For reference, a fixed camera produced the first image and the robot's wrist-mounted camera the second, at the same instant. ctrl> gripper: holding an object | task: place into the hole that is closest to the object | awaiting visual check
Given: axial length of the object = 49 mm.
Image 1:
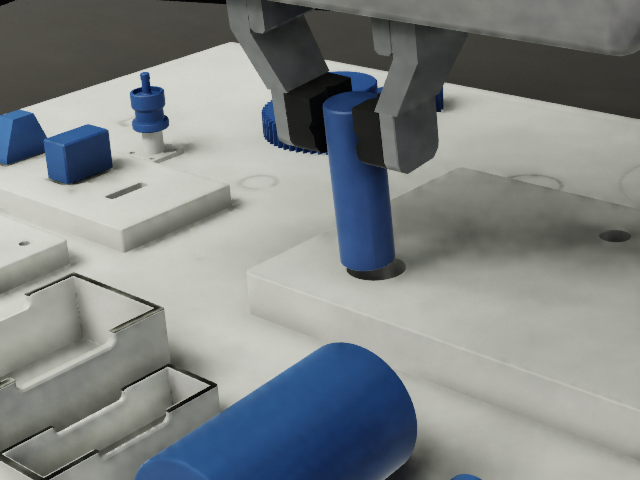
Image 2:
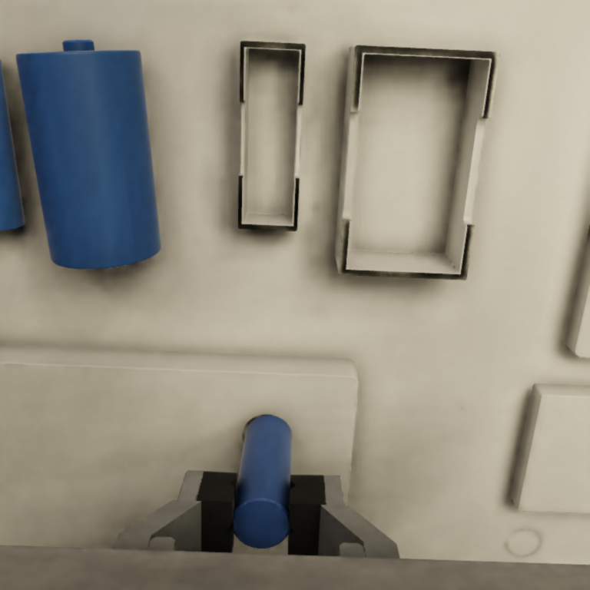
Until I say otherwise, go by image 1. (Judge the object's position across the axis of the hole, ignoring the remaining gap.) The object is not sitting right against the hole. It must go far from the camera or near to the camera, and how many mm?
Far from the camera, by 1.5 mm.
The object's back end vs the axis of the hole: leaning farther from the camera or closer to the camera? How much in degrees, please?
Closer, 4 degrees
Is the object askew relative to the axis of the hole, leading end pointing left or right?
Right
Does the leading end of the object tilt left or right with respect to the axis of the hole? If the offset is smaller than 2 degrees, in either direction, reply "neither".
Right
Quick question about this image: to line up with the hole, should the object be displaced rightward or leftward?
It should be displaced rightward.
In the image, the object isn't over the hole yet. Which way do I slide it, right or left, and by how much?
Right, 2.3 mm
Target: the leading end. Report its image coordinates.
(367, 258)
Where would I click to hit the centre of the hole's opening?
(376, 267)
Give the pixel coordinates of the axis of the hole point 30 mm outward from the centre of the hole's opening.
(372, 170)
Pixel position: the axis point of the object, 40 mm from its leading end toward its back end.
(354, 131)
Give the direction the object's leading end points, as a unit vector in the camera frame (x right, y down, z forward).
[0.11, 0.88, 0.46]
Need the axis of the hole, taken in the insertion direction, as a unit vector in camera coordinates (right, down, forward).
[0.06, 0.92, 0.40]
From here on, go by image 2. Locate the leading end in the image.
(268, 435)
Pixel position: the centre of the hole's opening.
(266, 436)
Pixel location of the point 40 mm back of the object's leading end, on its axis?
(262, 504)
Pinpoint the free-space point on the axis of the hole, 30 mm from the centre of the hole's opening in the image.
(262, 491)
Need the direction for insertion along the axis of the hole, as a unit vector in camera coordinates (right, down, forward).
[0.00, -0.36, 0.93]
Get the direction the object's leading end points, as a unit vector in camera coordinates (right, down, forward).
[0.00, -0.28, 0.96]
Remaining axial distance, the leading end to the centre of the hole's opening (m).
0.0036 m
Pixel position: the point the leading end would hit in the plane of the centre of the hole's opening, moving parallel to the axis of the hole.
(269, 429)
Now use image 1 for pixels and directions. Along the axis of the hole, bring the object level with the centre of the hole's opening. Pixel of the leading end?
(368, 269)
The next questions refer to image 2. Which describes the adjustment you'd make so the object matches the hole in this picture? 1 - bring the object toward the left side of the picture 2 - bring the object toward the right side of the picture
1
